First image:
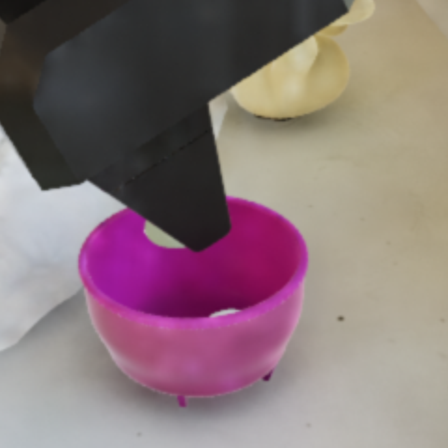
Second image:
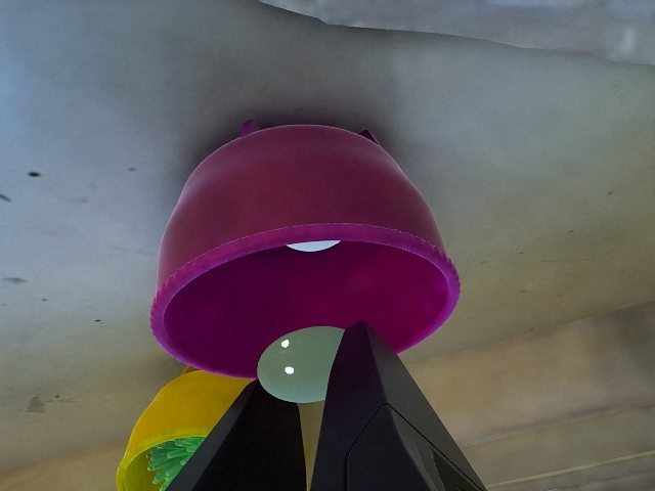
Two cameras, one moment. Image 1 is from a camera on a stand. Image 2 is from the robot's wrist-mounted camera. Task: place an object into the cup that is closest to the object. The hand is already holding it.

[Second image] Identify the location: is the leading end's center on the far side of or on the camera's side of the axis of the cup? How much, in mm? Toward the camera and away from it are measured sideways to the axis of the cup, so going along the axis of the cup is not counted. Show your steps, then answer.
The second image: leading end at (309, 351), cup at (309, 321)
The first image: leading end at (186, 232), cup at (190, 252)
Let g be the gap along the axis, d the offset away from the second image's camera, and s the offset to the right in the second image
s ≈ -0.6 mm
In the second image it looks 5.5 mm out along the axis: 0.9 g + 0.44 d = 5.5
In the first image it looks -0.8 mm across the axis (right is positive): 0.98 d + 0.22 s = -0.8
Solving: g = 6.4 mm, d = -0.7 mm
So: Camera's side, 0.7 mm

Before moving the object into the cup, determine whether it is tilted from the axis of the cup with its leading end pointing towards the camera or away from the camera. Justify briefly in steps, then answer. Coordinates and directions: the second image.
If it were straight, the object would be seen about 66° from end-on
It's seen about 58° from end-on
Its rear end leans 66 - 58 = 8° towards the camera, so its leading end points away from the camera
So: Away
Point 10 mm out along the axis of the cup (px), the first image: (188, 220)
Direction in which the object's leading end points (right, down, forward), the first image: [0.26, 0.88, 0.39]
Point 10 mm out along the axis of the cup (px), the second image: (315, 370)
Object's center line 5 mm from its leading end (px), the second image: (314, 374)
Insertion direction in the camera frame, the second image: [-0.13, -0.83, 0.54]
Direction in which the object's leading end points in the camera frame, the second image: [-0.19, -0.74, 0.65]
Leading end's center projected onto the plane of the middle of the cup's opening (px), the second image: (305, 320)
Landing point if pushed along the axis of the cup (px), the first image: (187, 253)

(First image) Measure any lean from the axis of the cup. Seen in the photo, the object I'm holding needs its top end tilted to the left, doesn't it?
No
